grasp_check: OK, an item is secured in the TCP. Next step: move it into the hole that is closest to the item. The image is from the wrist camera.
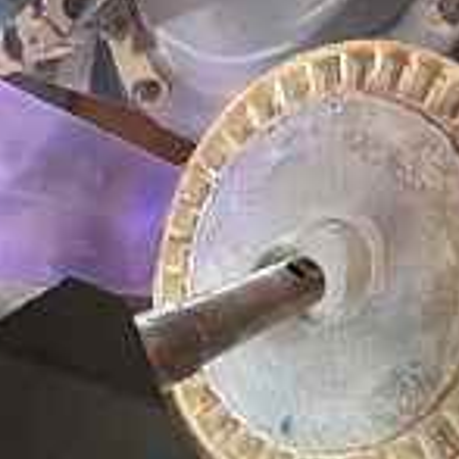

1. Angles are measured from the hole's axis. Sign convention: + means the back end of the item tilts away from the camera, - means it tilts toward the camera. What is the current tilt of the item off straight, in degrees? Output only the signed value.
-17
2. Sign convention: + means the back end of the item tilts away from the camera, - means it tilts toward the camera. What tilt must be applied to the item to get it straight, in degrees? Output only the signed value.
+17
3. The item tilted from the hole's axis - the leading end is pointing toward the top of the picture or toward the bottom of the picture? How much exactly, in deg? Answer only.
15° up
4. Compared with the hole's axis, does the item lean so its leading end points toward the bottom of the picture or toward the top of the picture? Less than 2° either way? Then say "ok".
up
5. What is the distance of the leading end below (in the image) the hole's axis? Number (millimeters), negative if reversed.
4.6
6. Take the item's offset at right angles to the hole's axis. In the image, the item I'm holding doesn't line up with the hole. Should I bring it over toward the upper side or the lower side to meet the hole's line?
upper
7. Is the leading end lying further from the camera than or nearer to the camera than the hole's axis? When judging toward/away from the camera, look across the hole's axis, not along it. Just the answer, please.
further
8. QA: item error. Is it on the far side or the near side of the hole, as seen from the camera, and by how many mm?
Far side, 4.5 mm
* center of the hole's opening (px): (327, 270)
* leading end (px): (301, 281)
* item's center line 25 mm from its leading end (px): (262, 300)
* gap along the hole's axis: 3.6 mm
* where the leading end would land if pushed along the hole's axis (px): (309, 283)
